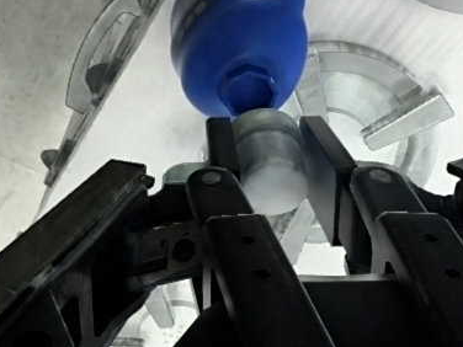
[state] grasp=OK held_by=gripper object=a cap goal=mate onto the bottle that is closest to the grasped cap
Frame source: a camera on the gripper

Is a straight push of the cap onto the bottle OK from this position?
Not yet. Tilt the cap's rear end 5° closer to the camera, pivoting on its leading end. Shift the cap 3.8 mm closer to the camera. Then push it straight on.
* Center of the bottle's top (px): (250, 96)
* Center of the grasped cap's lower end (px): (261, 139)
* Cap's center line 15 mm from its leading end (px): (270, 170)
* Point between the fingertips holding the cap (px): (263, 145)
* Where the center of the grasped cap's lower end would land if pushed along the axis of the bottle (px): (252, 105)
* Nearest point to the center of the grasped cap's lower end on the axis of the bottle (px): (259, 129)
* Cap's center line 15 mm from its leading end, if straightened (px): (269, 167)
